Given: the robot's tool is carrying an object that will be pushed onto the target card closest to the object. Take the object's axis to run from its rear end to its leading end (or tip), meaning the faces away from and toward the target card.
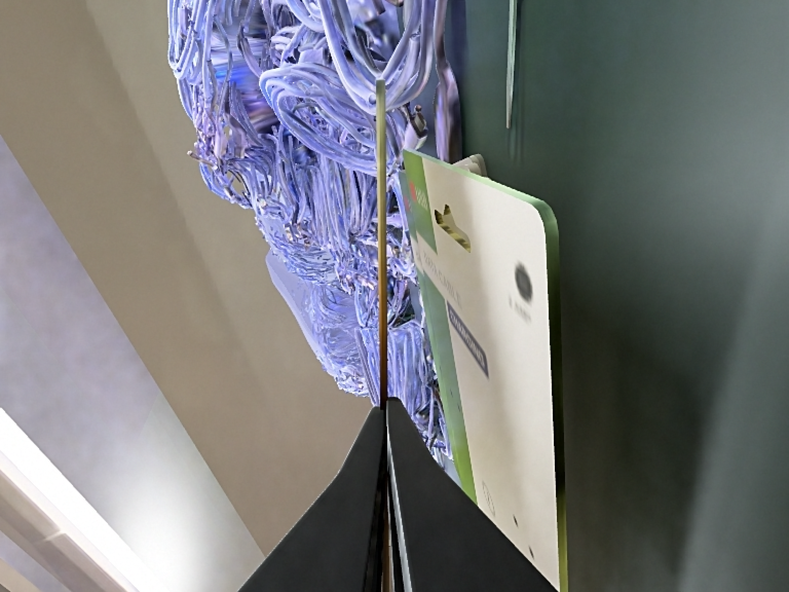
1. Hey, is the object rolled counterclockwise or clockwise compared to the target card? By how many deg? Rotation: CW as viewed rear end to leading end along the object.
10 degrees counterclockwise

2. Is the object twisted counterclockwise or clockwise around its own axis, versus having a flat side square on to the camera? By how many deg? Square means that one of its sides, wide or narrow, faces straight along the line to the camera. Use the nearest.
25 degrees clockwise

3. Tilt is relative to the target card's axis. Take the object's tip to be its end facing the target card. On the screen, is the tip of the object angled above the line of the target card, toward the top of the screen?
No

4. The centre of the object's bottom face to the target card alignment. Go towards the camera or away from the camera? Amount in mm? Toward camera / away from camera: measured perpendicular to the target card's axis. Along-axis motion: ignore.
9 mm towards

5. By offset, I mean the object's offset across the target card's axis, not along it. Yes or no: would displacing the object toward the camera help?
Yes
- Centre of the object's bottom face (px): (385, 372)
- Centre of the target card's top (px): (479, 435)
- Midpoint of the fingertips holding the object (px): (386, 418)
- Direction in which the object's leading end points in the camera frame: [1.00, -0.01, 0.03]
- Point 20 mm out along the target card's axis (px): (424, 451)
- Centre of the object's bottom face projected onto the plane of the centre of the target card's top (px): (449, 354)
